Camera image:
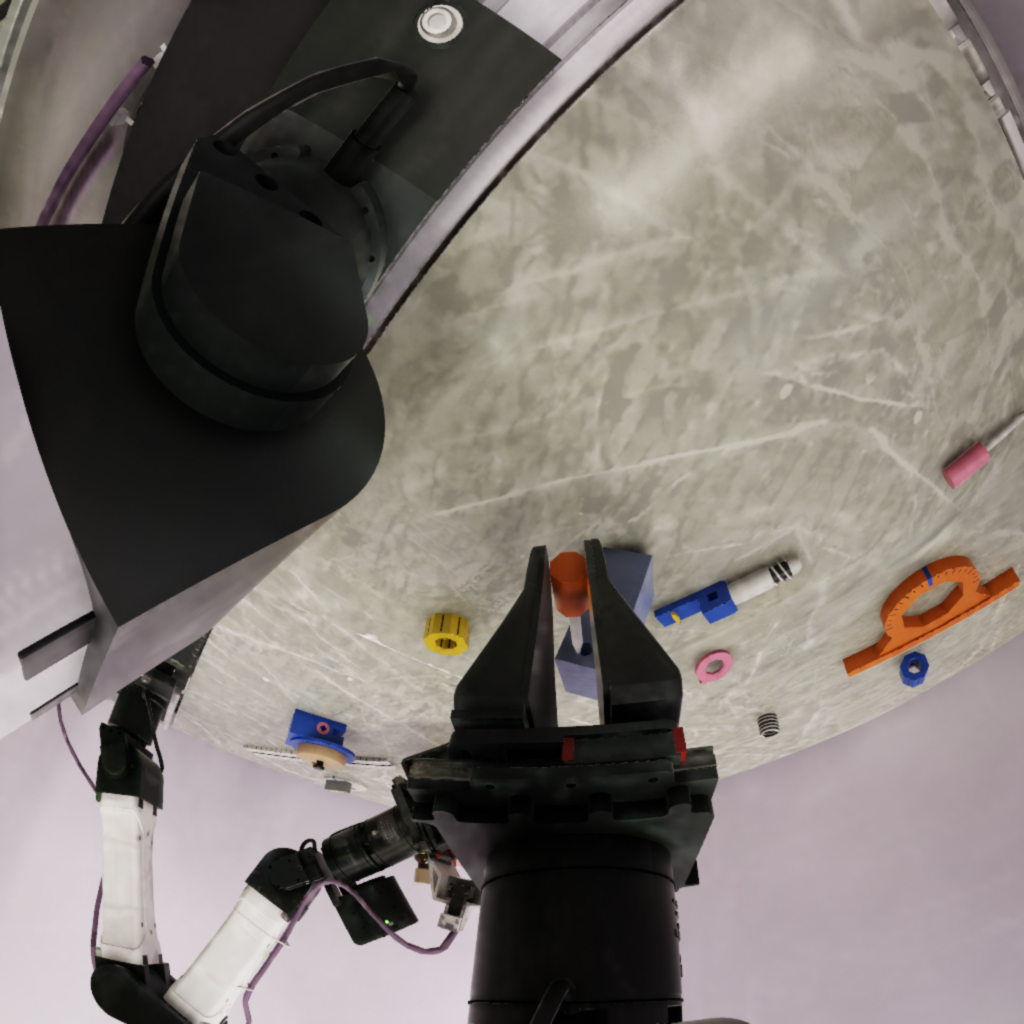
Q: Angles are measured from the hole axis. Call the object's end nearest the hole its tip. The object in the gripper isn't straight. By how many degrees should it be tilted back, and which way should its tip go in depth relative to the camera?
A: 5°, tip toward the camera
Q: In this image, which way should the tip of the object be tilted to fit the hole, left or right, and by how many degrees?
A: Right, 4 degrees
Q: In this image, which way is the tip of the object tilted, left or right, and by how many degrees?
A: Left, 4 degrees
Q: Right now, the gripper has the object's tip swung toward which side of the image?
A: Left
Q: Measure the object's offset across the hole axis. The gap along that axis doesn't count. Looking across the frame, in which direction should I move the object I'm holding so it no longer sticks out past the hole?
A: To the right.
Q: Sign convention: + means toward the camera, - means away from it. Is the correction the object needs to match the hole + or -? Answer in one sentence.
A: The correction is -.
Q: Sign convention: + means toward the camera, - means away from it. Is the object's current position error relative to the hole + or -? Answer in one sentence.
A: The error is +.
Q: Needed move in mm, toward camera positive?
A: -2.5 mm
